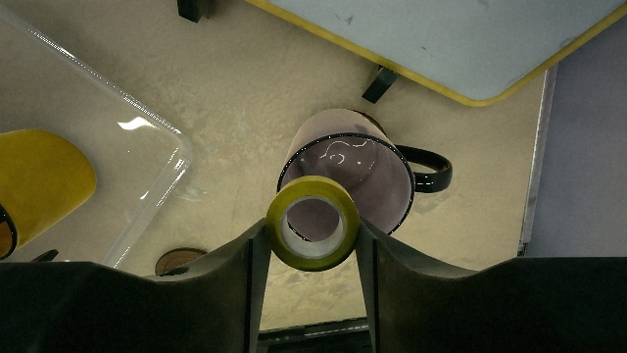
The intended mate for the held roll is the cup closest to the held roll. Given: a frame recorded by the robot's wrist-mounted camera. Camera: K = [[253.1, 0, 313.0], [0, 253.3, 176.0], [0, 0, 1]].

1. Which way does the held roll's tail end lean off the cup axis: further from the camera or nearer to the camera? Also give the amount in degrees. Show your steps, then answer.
If it were straight, the held roll would be seen about 36° from end-on
It's seen about 18° from end-on
Its tail end leans 36 - 18 = 18° nearer to the camera, so its leading end points further from the camera
Answer: nearer, 18 degrees
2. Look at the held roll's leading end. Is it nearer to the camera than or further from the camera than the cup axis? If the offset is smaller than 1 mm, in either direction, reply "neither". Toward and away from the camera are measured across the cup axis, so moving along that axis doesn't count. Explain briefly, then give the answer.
Leading end at (313, 216), cup at (344, 198)
Gap along the axis ≈ 26.5 mm
Pushed straight in, it lands at (313, 192)
Its miss has a component of 7.7 px nearer to the camera
Scale that way ≈ 1.31 px/mm
Offset = 7.7 / 1.31 = 5.9 mm
Answer: nearer
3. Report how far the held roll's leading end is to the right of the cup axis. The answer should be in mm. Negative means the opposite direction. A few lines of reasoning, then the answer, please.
Leading end at (313, 216), cup at (344, 198)
Gap along the axis ≈ 26.5 mm
Pushed straight in, it lands at (313, 192)
Its miss has a component of 30.7 px to the left
Scale that way ≈ 1.53 px/mm
Offset = 30.7 / 1.53 = 20.1 mm
Answer: -20.1
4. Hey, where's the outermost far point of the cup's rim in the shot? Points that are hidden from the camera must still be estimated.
(347, 247)
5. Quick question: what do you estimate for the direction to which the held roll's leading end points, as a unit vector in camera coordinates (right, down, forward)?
[0.01, -0.15, 0.99]
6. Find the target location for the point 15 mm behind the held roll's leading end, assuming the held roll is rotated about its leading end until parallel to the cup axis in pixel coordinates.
(312, 234)
